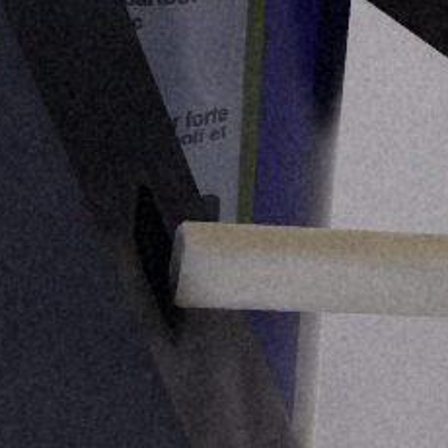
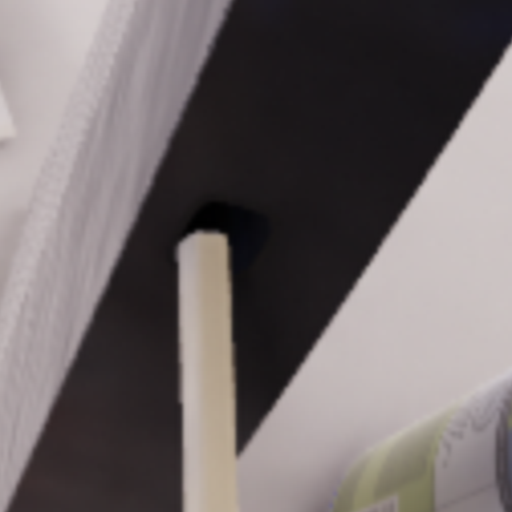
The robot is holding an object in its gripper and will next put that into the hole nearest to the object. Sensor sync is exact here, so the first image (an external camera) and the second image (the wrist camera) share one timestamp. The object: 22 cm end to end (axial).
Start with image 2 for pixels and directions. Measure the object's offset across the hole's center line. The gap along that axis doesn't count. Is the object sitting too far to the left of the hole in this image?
Yes
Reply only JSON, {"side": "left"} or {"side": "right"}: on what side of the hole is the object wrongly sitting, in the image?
{"side": "left"}
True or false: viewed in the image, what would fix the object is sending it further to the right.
True
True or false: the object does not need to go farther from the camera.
False
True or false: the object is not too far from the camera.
True
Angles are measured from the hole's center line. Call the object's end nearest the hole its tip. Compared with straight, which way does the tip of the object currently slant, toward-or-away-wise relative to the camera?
Toward the camera
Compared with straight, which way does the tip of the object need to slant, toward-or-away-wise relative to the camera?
Away from the camera
